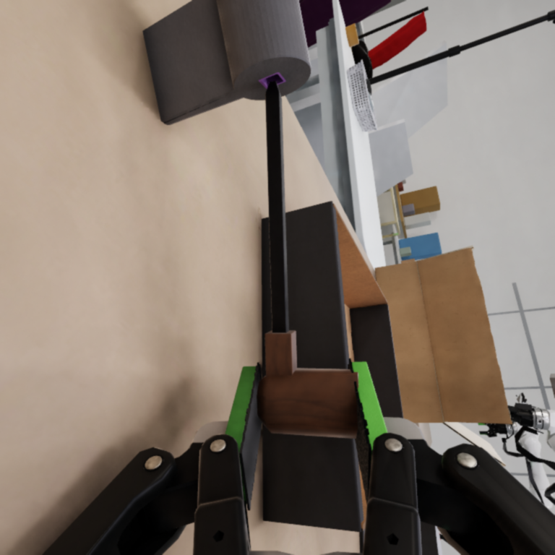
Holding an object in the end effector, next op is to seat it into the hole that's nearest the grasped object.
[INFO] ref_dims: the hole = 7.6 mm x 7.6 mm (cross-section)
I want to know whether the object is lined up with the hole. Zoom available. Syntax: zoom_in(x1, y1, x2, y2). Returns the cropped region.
zoom_in(220, 50, 330, 160)
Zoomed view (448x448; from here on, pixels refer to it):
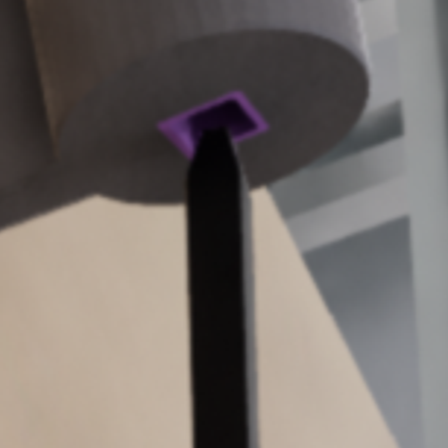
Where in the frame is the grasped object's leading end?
(217, 133)
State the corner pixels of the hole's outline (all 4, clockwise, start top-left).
(167, 125), (233, 97), (259, 128), (195, 153)
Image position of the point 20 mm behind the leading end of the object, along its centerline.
(222, 322)
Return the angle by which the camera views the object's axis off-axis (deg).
59
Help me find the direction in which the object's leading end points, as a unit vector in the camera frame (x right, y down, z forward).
[-0.03, -1.00, 0.03]
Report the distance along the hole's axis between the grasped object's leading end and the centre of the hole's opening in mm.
0.6 mm
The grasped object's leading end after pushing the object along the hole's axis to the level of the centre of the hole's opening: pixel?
(215, 127)
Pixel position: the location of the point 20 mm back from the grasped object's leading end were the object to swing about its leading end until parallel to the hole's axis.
(252, 324)
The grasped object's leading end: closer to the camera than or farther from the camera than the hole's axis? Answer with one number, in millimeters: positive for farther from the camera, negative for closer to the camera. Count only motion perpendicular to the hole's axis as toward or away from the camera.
0.3
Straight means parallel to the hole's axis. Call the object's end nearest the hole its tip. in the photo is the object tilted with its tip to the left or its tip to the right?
right
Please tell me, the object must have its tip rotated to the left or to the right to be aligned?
To the left.
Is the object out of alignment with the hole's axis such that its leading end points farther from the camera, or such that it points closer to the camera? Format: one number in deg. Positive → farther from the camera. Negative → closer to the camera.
5
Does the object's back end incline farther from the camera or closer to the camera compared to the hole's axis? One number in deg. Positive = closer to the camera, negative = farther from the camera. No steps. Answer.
5
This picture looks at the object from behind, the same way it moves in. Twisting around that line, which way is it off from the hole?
Clockwise.
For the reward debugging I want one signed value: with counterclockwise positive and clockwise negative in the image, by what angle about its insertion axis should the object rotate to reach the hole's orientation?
9°
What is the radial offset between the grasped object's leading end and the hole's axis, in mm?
0.4
